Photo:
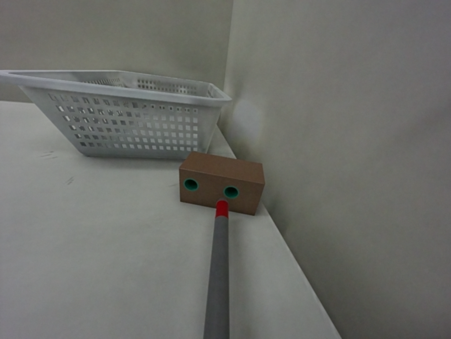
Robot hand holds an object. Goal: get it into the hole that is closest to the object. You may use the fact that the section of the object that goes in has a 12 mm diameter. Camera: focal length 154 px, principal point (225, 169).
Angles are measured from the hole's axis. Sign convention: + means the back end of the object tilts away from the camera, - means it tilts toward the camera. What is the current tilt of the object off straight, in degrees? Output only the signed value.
-4
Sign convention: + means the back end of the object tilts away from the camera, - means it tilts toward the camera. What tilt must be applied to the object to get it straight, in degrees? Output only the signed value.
+4
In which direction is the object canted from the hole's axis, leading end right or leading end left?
left
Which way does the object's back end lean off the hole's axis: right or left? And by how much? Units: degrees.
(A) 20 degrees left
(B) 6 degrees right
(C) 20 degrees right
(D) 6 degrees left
B
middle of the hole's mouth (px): (231, 192)
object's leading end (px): (222, 200)
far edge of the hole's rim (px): (230, 197)
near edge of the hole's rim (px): (232, 187)
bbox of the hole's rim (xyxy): [224, 186, 237, 197]
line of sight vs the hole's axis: 39 degrees
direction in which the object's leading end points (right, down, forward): [0.01, -0.46, 0.89]
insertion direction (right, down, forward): [0.13, -0.51, 0.85]
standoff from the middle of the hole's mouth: 14 mm
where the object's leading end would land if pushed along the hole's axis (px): (224, 191)
